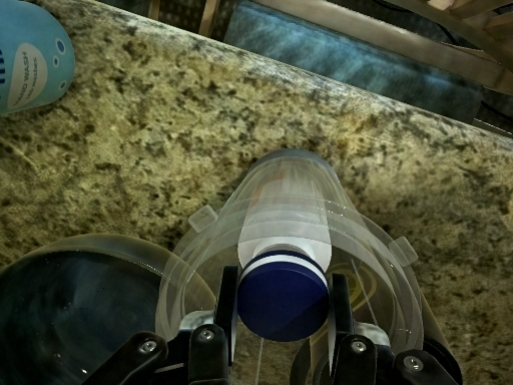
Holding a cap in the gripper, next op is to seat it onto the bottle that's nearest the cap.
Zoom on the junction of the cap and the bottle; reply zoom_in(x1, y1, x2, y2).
zoom_in(200, 200, 350, 350)
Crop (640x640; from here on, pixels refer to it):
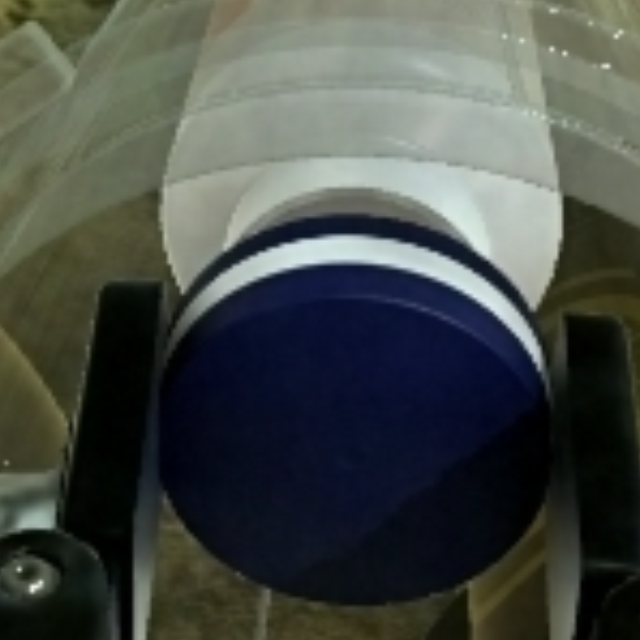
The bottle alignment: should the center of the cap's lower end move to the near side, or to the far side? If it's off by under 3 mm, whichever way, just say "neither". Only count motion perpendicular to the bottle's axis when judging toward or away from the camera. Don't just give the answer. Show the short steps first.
Leading end at [354, 373], bottle at [353, 310]
Gap along the axis ≈ 16.1 mm
Pushed straight on, it lands at [359, 294]
Its miss has a component of 16.9 px to the near side
Scale that way ≈ 7.65 px/mm
Offset = 16.9 / 7.65 = 2.2 mm
Final answer: neither
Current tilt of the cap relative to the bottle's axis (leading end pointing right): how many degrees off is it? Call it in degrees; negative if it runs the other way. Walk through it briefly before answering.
Leading end at [354, 373]
10 mm back along its center line: [351, 436]
If it were straight, that would be at [351, 429]
The difference has a component of 1.0 px right
At about 10.13 px/mm, that's 1.0 / 10.13 = 0.1 mm
Its tail end leans asin(0.1 / 10) = 1° that way, so its leading end points left
Final answer: -1
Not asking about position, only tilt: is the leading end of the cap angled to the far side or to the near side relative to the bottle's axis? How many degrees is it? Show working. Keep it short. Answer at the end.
If it were straight, the cap would be seen about 33° from end-on
It's seen about 38° from end-on
Its tail end leans 38 - 33 = 5° to the far side, so its leading end points to the near side
Final answer: near side, 5°
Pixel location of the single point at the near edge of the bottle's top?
[361, 185]
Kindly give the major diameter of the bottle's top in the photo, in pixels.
279 px
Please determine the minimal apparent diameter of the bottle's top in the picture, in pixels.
240 px
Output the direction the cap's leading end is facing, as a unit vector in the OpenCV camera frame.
[0.09, -0.42, 0.90]
